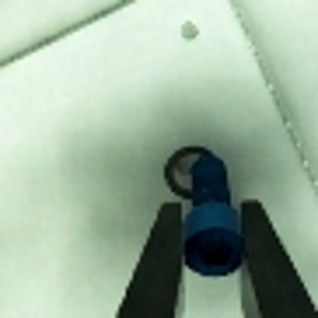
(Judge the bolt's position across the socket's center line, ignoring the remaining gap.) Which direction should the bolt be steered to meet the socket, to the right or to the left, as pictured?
It should be steered to the left.

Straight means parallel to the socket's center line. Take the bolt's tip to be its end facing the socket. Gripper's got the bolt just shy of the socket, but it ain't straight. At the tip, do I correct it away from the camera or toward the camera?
Away

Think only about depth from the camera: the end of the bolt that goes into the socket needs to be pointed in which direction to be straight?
Away from the camera

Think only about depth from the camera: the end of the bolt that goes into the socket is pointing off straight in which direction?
Toward the camera

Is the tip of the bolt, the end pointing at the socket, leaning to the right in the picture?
Yes
